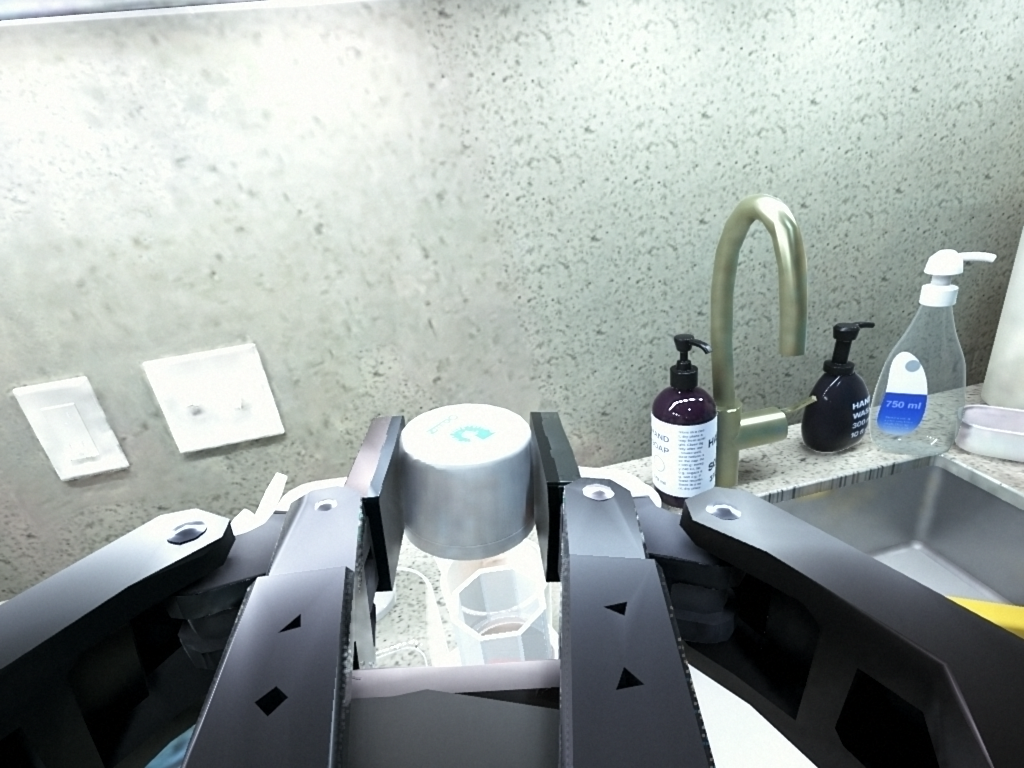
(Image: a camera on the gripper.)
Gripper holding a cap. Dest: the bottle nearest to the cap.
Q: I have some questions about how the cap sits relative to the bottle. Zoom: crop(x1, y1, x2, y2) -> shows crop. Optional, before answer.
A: crop(250, 370, 610, 730)
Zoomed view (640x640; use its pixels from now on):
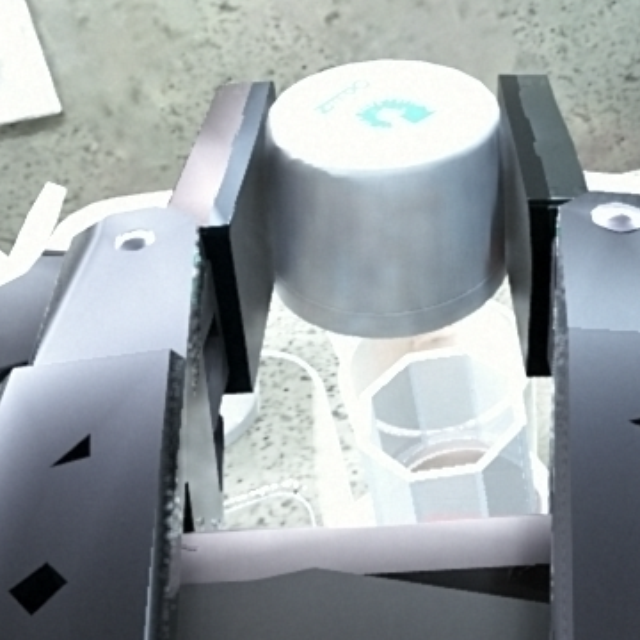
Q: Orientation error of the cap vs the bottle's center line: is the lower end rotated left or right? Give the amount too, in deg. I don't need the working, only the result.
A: Left, 6°
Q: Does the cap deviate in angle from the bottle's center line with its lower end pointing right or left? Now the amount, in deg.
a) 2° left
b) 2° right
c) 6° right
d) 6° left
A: d
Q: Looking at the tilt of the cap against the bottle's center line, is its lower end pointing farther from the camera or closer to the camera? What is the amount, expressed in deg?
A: Farther, 1°
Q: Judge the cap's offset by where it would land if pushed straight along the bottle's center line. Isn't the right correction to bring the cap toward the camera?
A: No
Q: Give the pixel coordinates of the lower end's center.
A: (391, 257)
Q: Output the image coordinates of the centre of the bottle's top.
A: (441, 408)
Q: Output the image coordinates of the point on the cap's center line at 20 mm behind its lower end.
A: (384, 129)
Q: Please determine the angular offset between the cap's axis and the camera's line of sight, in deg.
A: 53°
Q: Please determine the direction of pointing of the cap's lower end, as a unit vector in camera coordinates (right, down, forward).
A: [0.01, 0.92, 0.39]
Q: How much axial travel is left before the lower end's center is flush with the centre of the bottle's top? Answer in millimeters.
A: 32.3 mm
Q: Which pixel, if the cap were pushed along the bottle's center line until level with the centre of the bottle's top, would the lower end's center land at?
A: (423, 432)
